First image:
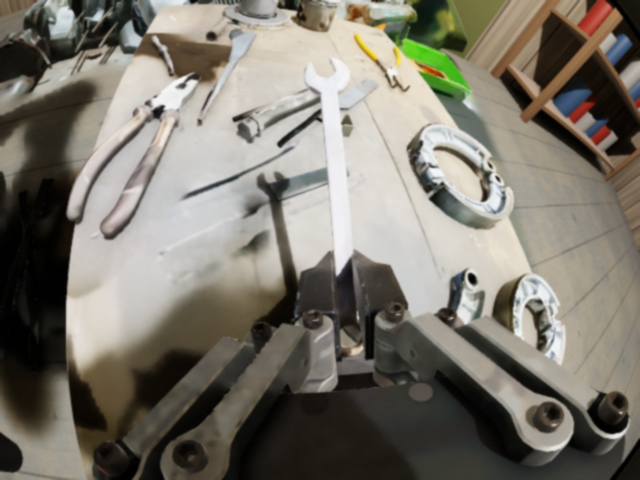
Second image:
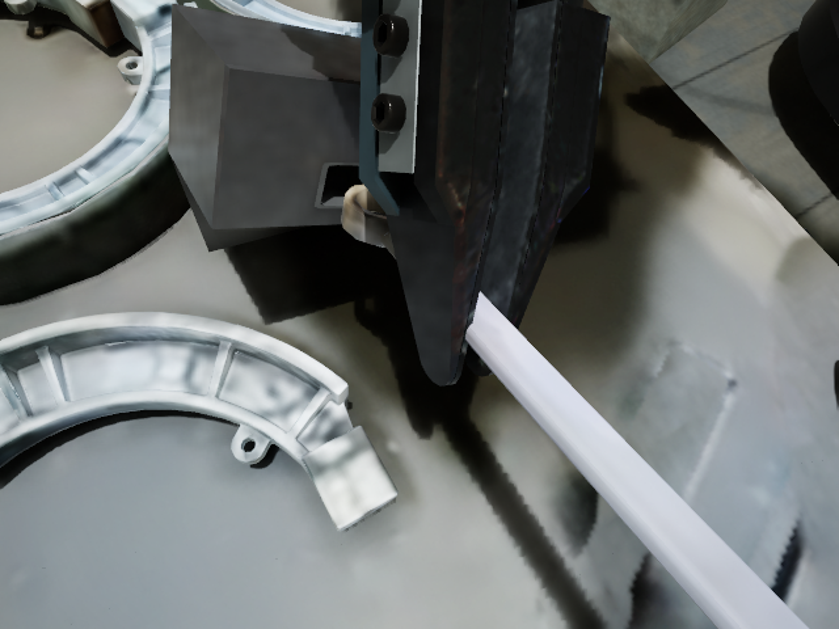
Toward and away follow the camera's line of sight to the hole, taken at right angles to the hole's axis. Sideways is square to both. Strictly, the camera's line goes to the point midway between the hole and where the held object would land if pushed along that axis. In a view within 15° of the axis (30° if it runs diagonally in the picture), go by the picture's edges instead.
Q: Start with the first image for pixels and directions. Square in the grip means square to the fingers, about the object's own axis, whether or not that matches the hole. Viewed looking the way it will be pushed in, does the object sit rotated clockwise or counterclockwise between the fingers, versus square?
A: counterclockwise
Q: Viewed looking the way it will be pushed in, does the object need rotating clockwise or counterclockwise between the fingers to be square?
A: clockwise
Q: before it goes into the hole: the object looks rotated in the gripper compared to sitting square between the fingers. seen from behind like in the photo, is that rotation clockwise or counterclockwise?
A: counterclockwise
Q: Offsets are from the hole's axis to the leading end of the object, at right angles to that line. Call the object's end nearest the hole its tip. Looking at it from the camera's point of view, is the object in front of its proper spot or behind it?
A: behind
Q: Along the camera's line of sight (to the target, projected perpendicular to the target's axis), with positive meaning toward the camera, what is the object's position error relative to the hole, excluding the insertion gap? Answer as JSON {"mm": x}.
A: {"mm": -2}
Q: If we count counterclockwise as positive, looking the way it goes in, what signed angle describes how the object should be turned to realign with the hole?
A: -3°
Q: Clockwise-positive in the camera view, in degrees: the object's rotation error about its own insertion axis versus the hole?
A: -3°
